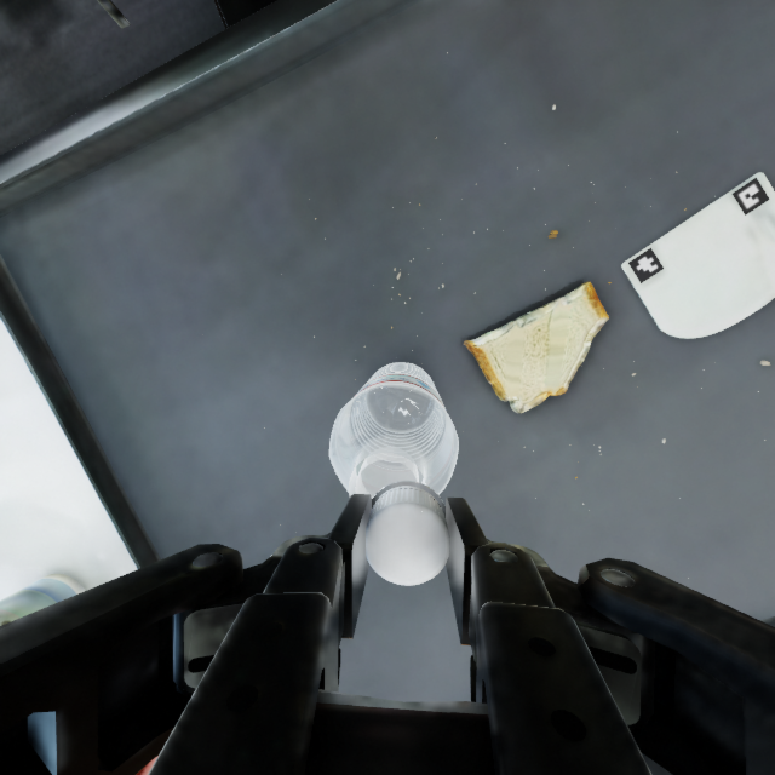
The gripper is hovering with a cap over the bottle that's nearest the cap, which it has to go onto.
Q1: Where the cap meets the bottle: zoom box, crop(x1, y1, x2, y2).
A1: crop(300, 440, 460, 600)
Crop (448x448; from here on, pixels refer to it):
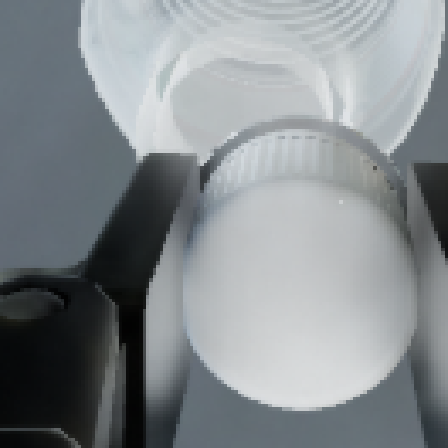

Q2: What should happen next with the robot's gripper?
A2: Tilt the cap's tail end 4° away from the camera, pivoting on its leading end. Move the cap 8 mm left and 8 mm toward the camera. Then push it straight on.
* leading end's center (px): [299, 225]
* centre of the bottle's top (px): [243, 142]
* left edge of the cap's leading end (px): [185, 213]
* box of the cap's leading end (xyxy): [184, 113, 414, 335]
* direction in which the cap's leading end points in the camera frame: [0.06, -0.08, 0.99]
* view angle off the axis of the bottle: 25°
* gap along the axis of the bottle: 5 mm
